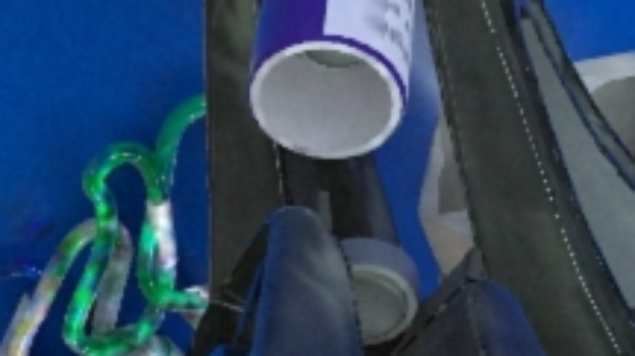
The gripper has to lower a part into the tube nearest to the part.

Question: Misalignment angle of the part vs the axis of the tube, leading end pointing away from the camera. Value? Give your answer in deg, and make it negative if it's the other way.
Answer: 3
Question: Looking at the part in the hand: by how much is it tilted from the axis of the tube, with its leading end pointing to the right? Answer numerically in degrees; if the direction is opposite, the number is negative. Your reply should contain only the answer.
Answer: -3
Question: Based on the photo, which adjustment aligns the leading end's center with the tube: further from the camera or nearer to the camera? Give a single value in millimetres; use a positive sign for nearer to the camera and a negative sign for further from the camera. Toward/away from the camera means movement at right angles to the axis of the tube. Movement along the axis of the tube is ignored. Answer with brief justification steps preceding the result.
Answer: Leading end at (361, 278), tube at (326, 100)
Gap along the axis ≈ 16.7 mm
Pushed straight in, it lands at (372, 133)
Its miss has a component of 28.1 px further from the camera
Scale that way ≈ 9.44 px/mm
Offset = 28.1 / 9.44 = 3.0 mm
Final answer: 3.0
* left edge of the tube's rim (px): (258, 94)
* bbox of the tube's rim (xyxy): [259, 47, 393, 151]
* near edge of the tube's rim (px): (330, 47)
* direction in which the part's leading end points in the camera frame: [-0.01, -0.68, 0.74]
